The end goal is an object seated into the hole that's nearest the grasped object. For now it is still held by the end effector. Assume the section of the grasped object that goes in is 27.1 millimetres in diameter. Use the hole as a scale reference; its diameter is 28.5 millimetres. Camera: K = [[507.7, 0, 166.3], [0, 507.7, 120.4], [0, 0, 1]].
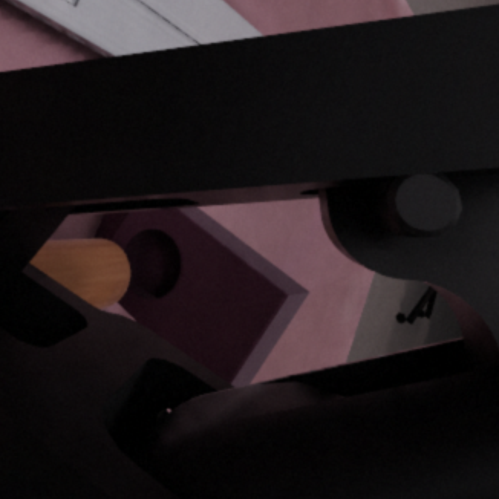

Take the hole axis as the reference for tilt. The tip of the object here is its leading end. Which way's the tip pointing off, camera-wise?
Away from the camera.
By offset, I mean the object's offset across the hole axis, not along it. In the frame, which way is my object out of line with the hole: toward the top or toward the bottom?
bottom
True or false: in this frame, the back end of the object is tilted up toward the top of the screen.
False
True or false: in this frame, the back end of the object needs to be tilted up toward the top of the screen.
True
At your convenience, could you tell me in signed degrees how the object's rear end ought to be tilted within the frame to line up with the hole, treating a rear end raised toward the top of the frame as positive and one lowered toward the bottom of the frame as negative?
+3°
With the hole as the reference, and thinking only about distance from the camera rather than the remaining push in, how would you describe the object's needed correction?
Closer to the camera
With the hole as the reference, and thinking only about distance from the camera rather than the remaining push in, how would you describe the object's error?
Further from the camera than the target
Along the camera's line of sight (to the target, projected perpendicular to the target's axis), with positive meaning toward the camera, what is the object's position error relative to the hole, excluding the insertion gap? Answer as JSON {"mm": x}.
{"mm": -14.3}
